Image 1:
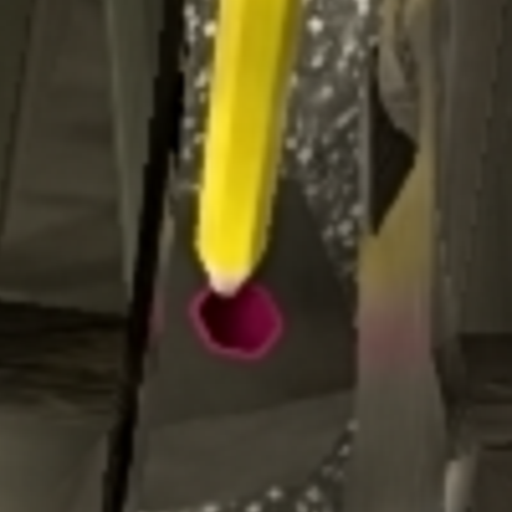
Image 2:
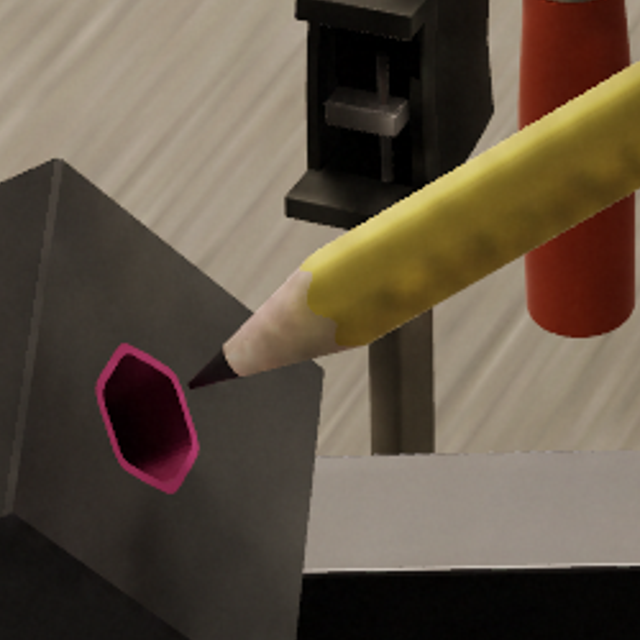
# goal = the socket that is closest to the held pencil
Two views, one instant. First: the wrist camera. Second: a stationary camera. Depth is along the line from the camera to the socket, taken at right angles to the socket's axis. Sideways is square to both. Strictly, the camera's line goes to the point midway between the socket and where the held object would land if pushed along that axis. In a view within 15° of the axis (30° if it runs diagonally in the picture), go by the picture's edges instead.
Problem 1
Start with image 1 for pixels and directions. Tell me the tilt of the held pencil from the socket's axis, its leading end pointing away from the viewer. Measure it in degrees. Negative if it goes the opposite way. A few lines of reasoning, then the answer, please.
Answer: Leading end at (223, 301)
30 mm back along its center line: (242, 156)
If it were straight, that would be at (309, 154)
The difference has a component of 30.0 px toward the viewer
At about 7.76 px/mm, that's 30.0 / 7.76 = 3.9 mm
Its back end leans asin(3.9 / 30) = 7° that way, so its leading end points away from the viewer
Answer: 7

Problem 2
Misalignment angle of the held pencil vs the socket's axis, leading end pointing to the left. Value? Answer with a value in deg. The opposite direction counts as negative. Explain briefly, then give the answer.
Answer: Leading end at (223, 301)
30 mm back along its center line: (242, 156)
If it were straight, that would be at (309, 154)
The difference has a component of 56.6 px to the left
At about 10.02 px/mm, that's 56.6 / 10.02 = 5.6 mm
Its back end leans asin(5.6 / 30) = 11° that way, so its leading end points to the right
Answer: -11

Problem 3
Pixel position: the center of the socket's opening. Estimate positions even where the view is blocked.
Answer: (237, 317)

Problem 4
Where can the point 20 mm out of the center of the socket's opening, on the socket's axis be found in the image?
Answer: (292, 226)

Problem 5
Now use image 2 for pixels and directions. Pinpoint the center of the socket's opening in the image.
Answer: (147, 418)

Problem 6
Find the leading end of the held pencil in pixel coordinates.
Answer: (189, 386)

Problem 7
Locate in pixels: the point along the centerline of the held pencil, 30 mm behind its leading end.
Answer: (548, 177)

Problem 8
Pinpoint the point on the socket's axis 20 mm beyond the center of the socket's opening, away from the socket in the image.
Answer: (375, 328)

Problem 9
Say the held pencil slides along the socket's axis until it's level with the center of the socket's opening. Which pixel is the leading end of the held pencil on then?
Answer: (159, 398)

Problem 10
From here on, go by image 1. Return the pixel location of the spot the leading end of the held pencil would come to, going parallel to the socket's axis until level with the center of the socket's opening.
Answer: (216, 313)

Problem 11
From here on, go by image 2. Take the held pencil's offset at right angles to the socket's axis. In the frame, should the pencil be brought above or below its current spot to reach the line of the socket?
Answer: Below
